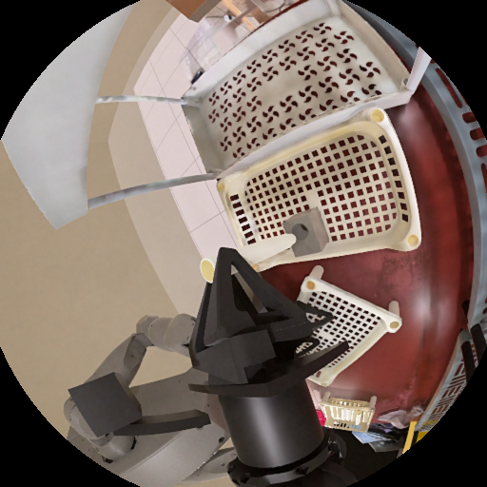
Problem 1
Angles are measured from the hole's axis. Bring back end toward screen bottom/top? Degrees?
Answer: Toward screen bottom, 10°
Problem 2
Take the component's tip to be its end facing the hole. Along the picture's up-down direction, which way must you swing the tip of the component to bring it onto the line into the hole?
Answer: Upward
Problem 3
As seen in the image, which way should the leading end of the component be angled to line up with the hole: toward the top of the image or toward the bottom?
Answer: top
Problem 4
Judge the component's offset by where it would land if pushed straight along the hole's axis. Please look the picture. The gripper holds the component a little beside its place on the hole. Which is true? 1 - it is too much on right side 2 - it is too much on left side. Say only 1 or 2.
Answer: 2
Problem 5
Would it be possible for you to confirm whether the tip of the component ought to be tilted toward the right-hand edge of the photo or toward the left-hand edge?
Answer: It ought to be tilted toward the left-hand edge.
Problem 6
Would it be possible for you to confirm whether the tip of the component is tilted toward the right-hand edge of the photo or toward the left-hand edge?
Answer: It is tilted toward the right-hand edge.
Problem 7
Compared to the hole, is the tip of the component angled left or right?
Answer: Right.
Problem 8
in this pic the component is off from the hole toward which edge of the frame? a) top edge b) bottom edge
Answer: b
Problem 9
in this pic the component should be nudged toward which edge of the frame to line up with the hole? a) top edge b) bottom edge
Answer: a
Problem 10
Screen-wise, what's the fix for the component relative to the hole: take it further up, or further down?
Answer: Take it further up on the screen.
